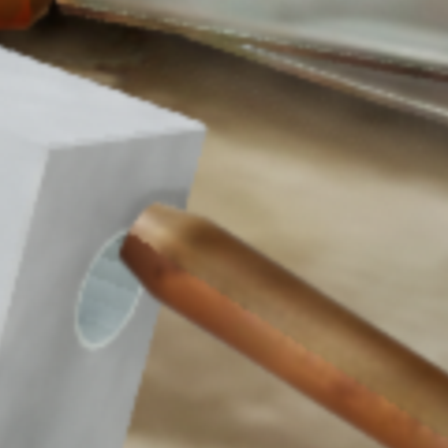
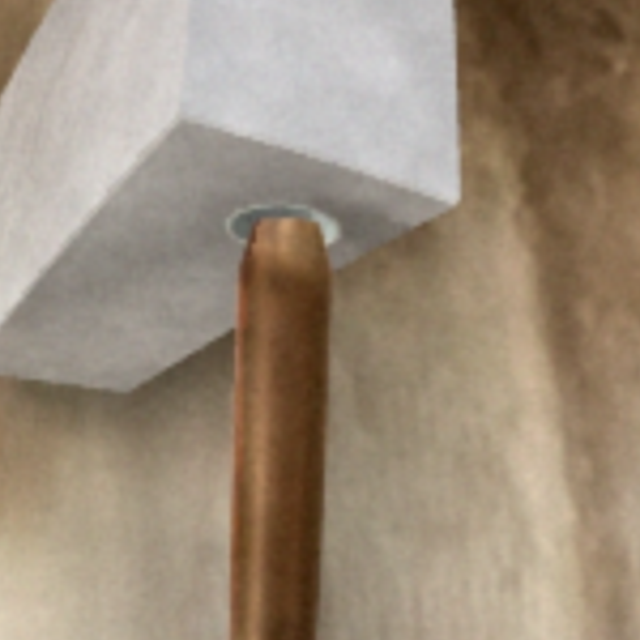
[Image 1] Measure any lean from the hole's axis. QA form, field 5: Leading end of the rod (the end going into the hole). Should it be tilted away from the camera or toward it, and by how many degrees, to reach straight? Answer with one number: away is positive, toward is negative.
12°
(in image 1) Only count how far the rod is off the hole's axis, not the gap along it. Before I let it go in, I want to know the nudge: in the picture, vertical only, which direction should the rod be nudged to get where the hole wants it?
Down
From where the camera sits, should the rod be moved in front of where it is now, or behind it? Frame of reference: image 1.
behind
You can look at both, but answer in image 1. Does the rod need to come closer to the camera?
No.
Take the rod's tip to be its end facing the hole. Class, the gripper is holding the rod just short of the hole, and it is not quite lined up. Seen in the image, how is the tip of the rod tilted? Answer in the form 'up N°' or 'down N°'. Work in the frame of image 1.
up 11°
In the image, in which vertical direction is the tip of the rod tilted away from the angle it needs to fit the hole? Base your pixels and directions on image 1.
Up
